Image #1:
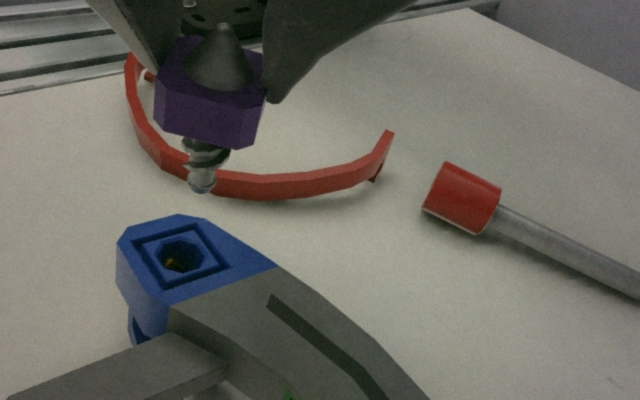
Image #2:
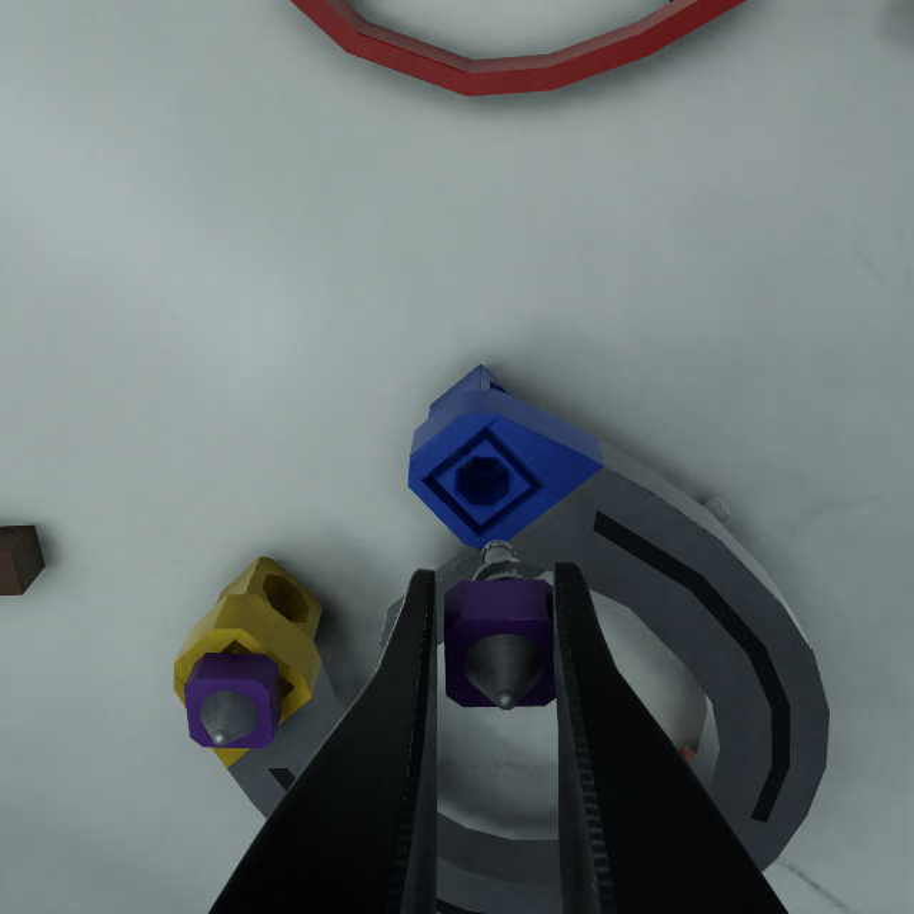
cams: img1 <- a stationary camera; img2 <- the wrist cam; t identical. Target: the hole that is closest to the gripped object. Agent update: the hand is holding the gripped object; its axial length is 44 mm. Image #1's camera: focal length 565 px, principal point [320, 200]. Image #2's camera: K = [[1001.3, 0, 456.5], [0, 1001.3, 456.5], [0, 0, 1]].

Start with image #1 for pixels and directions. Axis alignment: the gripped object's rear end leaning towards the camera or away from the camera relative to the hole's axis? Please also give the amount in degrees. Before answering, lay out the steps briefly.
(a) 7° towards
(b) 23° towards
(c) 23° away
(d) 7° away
Leading end at [200, 187]
30 mm back along its center line: [216, 86]
If it were straight, that would be at [216, 76]
The difference has a component of 8.6 px towards the camera
At about 2.22 px/mm, that's 8.6 / 2.22 = 3.9 mm
Its rear end leans asin(3.9 / 30) = 7° that way, so its leading end points away from the camera
So: a
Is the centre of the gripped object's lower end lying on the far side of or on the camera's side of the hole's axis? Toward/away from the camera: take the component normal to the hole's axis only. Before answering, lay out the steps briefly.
Image #1: leading end at [200, 187], hole at [181, 254]
Image #2: leading end at [497, 548], hole at [483, 483]
Let g be the gap along the axis, d the offset away from image #1's camera, and s the offset to the right in image #1
s ≈ 2.6 mm
In image #1 it looks 16.6 mm out along the axis: 0.71 g + 0.7 d - 0.01 s = 16.6
In image #2 it looks 13.4 mm out along the axis: 0.43 g - 0.89 d - 0.16 s = 13.4
Solving: g = 26.2 mm, d = -2.9 mm
So: camera's side
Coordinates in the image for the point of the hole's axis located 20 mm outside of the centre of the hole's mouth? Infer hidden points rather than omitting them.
[188, 197]
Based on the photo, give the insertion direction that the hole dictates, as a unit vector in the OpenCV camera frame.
[-0.24, 0.77, 0.59]
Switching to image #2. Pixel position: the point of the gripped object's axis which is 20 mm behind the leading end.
[501, 612]
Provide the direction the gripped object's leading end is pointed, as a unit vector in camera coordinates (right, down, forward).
[0.00, -0.52, 0.85]
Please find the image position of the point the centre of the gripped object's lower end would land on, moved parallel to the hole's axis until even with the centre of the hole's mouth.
[496, 492]
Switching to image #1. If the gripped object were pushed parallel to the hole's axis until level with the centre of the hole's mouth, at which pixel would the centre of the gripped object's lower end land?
[189, 262]
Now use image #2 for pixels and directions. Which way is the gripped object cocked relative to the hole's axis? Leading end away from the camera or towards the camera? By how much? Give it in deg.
7° towards
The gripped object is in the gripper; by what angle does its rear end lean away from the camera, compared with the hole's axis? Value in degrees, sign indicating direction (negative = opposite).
7
